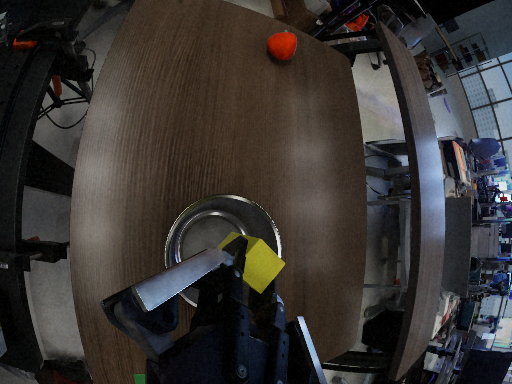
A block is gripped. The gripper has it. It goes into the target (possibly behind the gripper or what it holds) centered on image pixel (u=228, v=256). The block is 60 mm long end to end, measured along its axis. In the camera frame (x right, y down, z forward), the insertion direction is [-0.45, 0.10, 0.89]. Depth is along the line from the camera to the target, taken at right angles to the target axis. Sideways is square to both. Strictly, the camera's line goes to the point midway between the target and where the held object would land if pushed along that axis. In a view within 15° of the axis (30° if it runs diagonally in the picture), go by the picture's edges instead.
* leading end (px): (232, 253)
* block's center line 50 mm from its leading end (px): (255, 264)
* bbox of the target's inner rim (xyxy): [167, 196, 279, 311]
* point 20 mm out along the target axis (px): (236, 260)
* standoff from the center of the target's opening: 2 mm
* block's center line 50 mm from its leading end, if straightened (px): (256, 262)
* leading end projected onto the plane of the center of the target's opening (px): (231, 252)
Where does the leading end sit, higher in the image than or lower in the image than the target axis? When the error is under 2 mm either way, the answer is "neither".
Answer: higher
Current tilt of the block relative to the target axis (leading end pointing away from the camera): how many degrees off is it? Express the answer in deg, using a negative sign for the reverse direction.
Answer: 0
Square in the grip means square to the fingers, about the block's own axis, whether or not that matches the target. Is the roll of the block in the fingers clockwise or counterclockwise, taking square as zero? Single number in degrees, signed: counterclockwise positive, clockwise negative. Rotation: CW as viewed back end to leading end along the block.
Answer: -1
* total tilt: 1 deg
